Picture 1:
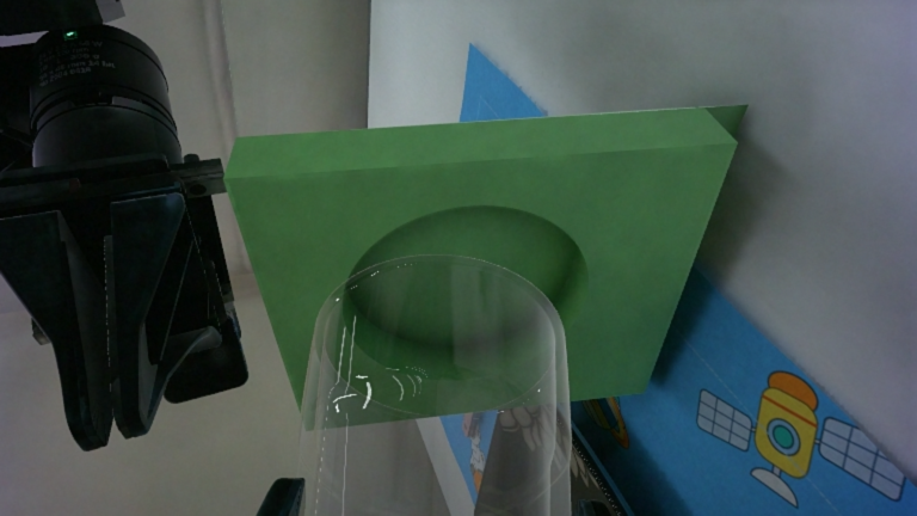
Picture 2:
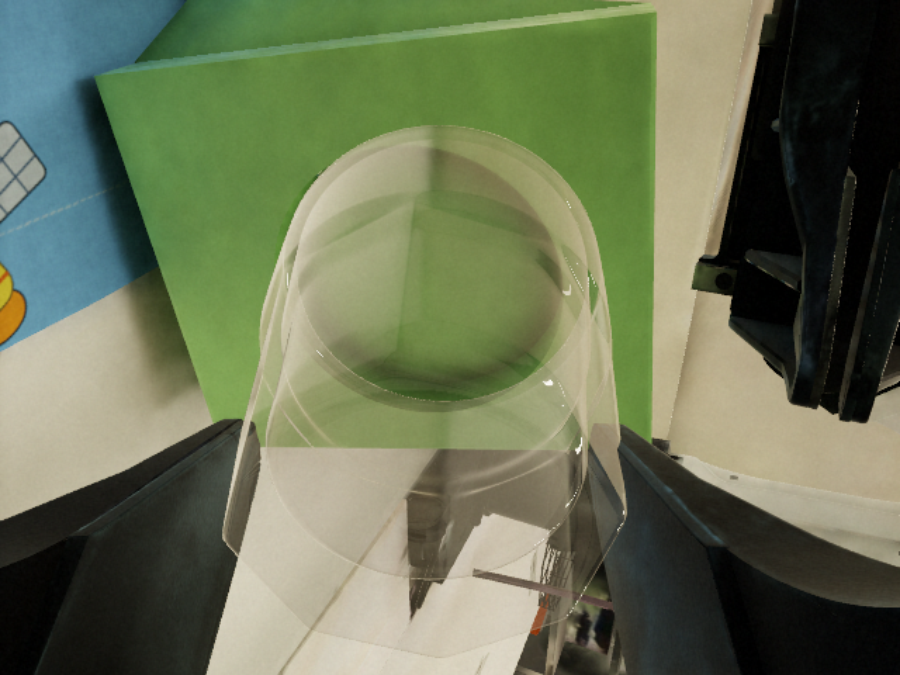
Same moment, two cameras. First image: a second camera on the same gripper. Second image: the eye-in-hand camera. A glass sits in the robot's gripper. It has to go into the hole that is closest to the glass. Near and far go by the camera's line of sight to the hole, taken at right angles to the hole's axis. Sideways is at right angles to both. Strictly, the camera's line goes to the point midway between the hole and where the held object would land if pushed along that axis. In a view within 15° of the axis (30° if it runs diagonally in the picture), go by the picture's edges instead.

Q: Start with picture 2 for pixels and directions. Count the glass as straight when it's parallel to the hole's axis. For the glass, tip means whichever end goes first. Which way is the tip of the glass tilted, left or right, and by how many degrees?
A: Left, 8 degrees
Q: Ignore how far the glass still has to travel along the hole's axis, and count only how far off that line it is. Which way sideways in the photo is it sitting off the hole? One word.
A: right
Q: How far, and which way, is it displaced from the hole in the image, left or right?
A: 5.5 mm right
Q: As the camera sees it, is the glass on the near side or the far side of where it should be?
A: the near side
